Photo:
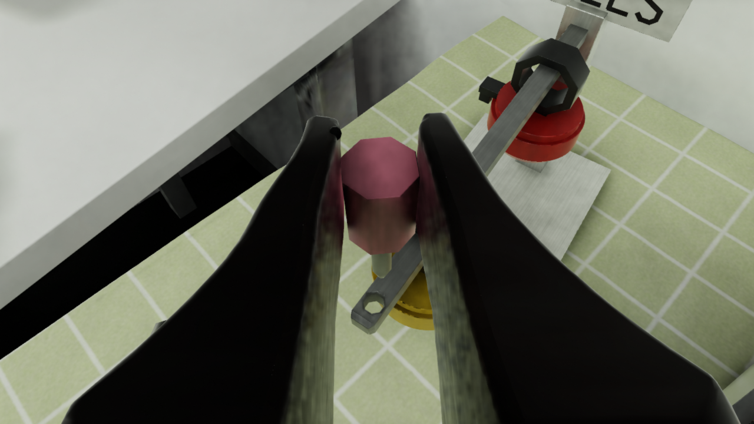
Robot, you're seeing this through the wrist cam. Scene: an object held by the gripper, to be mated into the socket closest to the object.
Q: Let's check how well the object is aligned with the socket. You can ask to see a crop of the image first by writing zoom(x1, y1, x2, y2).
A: zoom(290, 210, 470, 390)
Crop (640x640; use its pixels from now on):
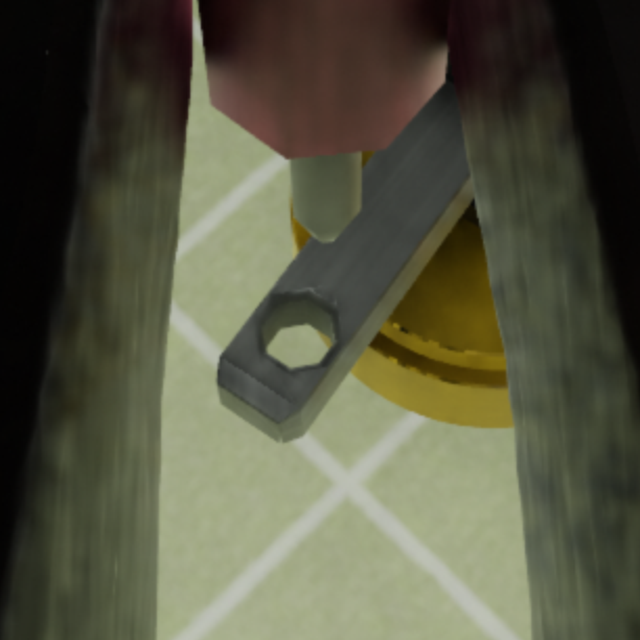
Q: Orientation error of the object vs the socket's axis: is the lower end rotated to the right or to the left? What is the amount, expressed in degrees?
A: 0 degrees
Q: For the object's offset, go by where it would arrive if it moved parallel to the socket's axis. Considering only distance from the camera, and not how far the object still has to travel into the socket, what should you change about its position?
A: Move it farther from the camera
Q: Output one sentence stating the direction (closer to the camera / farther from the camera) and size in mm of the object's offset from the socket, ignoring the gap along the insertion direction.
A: The object is 3.4 mm closer to the camera.
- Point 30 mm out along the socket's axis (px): (289, 171)
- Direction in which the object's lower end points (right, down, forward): [0.02, 0.54, 0.84]
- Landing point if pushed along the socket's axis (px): (328, 365)
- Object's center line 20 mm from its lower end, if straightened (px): (323, 97)
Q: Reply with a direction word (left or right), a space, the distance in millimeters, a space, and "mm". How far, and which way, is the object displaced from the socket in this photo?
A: right 2.6 mm
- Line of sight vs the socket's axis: 23 degrees
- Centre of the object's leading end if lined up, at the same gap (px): (291, 192)
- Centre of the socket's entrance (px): (298, 330)
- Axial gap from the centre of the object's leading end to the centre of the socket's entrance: 0.0266 m
